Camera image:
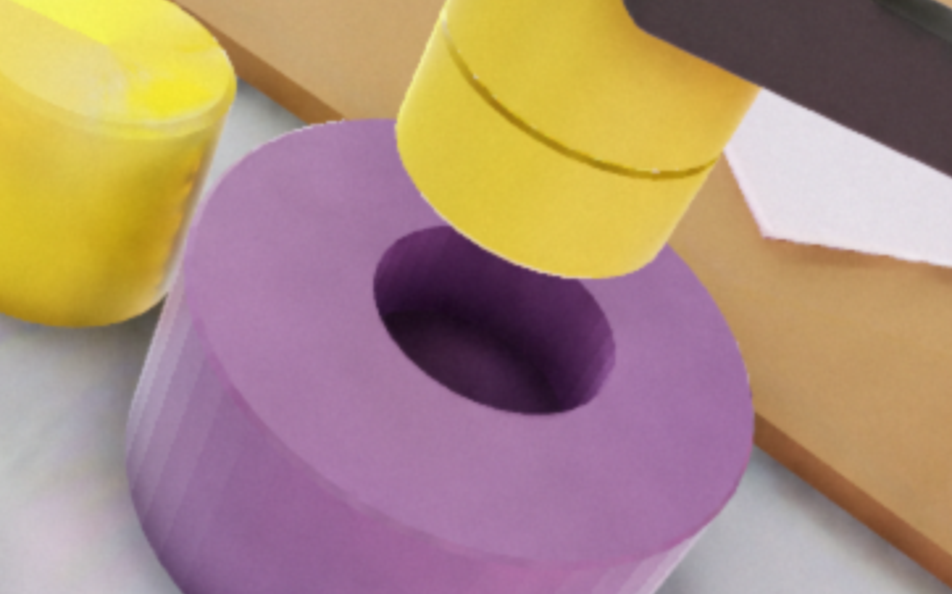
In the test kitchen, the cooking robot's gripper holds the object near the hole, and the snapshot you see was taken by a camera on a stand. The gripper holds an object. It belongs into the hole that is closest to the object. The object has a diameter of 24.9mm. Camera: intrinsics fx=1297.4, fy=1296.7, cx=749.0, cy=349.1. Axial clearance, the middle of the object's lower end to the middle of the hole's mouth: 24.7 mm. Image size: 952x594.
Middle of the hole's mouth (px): [499, 315]
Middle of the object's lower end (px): [534, 179]
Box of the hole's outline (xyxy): [373, 226, 615, 414]
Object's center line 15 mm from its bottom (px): [605, 44]
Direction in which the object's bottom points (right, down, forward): [-0.48, 0.64, 0.60]
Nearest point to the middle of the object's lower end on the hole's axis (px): [597, 141]
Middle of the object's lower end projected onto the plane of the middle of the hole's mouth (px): [437, 362]
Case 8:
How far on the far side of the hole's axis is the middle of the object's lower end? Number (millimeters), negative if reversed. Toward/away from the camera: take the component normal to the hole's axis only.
-10.5
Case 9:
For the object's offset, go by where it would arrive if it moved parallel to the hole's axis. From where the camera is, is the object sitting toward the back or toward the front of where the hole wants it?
front
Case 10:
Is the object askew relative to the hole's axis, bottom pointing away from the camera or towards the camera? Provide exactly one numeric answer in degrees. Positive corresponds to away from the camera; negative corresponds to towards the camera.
1
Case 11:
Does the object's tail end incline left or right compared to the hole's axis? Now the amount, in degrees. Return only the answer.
0°
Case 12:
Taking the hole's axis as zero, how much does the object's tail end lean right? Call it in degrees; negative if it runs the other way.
0
